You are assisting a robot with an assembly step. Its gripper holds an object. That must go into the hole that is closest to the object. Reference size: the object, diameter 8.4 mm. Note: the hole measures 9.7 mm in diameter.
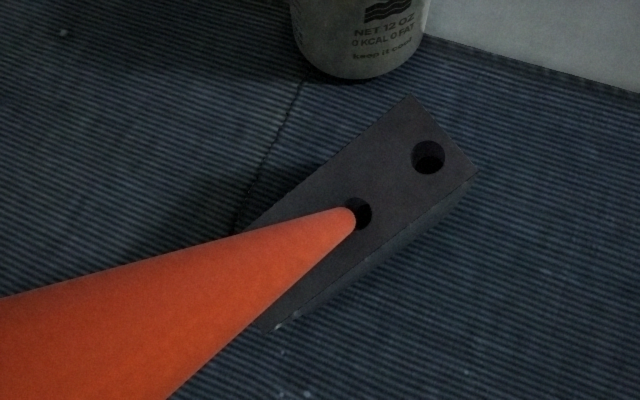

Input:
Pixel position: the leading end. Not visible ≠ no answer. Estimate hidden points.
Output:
[341, 221]
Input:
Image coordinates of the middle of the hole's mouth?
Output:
[355, 214]
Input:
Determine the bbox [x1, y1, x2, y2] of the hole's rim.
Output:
[338, 197, 371, 230]
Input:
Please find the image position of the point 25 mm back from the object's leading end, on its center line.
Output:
[328, 228]
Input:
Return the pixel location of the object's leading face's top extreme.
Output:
[341, 206]
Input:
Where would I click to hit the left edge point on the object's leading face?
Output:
[326, 221]
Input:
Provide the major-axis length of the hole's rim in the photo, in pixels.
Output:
34
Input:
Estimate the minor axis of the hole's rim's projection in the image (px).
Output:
33
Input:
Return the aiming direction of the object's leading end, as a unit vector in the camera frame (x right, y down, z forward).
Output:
[0.17, -0.02, 0.99]
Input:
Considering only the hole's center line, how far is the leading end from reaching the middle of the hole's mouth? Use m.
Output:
Unclear when looking along the axis: roughly 0.0000 to 0.0130 m. A side view would help.
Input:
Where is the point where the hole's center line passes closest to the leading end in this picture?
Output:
[353, 213]
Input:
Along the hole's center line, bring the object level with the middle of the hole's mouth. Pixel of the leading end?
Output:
[343, 221]
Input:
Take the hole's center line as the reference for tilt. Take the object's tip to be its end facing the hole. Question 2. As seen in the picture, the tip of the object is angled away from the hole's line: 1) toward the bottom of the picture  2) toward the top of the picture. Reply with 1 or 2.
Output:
2
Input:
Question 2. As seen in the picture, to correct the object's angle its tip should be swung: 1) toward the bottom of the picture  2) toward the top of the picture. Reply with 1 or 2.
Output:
1
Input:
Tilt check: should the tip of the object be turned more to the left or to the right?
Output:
right
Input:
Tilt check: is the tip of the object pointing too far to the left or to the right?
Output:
left
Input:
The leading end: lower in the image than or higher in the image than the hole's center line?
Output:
lower
